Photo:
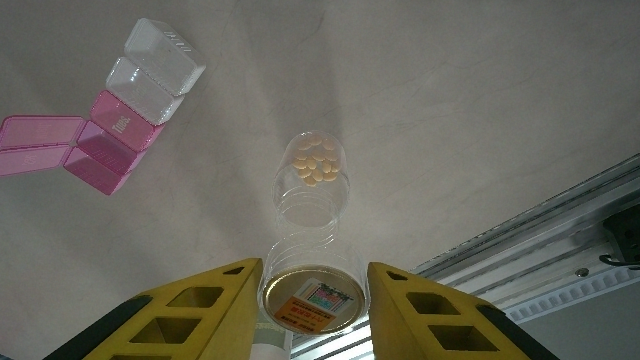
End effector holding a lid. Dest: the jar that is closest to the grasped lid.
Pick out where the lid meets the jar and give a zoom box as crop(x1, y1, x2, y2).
crop(190, 150, 390, 350)
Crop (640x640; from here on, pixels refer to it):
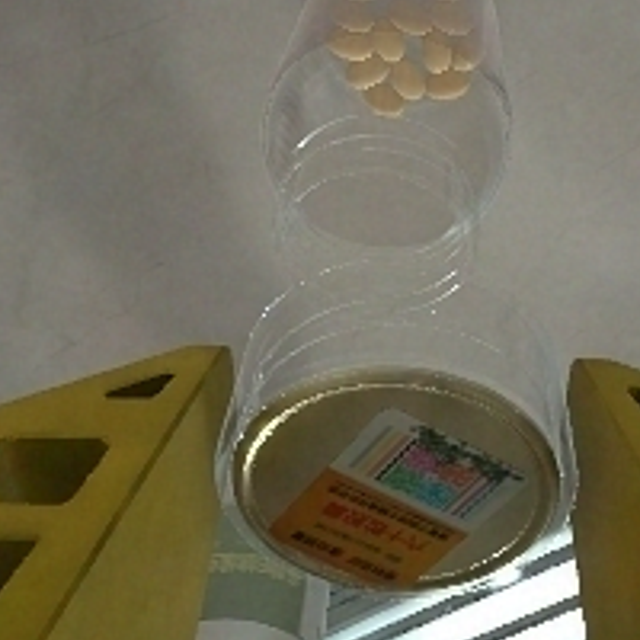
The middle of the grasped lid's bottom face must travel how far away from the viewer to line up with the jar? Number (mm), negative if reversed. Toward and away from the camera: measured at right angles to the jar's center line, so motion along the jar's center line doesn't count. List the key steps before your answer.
Leading end at [401, 383], jar at [372, 250]
Gap along the axis ≈ 31.4 mm
Pushed straight on, it lands at [411, 225]
Its miss has a component of 28.2 px toward the viewer
Scale that way ≈ 4.98 px/mm
Offset = 28.2 / 4.98 = 5.7 mm
Final answer: 5.7
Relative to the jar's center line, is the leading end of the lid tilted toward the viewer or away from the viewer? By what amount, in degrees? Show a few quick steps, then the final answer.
If it were straight, the lid would be seen about 48° from end-on
It's seen about 47° from end-on
Its tail end leans 48 - 47 = 1° toward the viewer, so its leading end points away from the viewer
Final answer: Away, 1°
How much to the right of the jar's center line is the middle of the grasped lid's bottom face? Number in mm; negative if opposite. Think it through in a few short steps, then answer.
Leading end at [401, 383], jar at [372, 250]
Gap along the axis ≈ 31.4 mm
Pushed straight on, it lands at [411, 225]
Its miss has a component of 35.9 px to the right
Scale that way ≈ 6.27 px/mm
Offset = 35.9 / 6.27 = 5.7 mm
Final answer: 5.7
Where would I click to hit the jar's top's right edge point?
[475, 259]
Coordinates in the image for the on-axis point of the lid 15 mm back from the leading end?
[394, 493]
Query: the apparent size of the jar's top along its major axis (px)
207 px
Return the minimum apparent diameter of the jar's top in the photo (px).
162 px
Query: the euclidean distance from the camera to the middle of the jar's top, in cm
12.9 cm
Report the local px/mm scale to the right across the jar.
6.2
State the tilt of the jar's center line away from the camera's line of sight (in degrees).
40°
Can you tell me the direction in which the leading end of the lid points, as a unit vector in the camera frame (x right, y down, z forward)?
[0.03, -0.45, 0.89]
